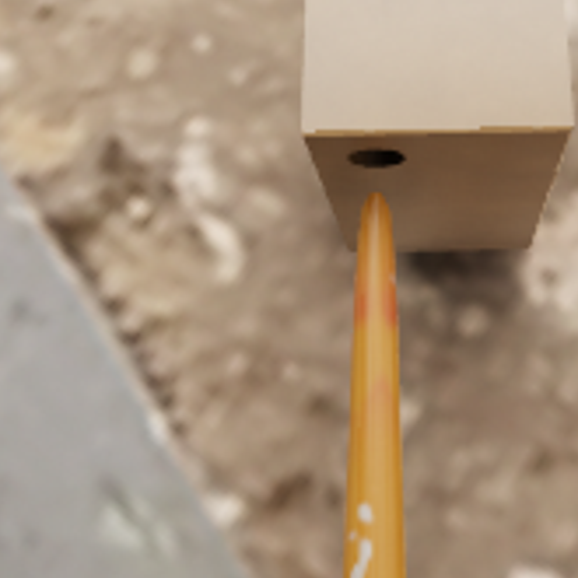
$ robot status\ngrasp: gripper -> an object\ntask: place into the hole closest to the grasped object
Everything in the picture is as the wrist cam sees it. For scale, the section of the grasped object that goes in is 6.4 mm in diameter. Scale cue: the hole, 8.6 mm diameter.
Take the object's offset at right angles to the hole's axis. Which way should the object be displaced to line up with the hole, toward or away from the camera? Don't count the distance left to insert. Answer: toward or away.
toward
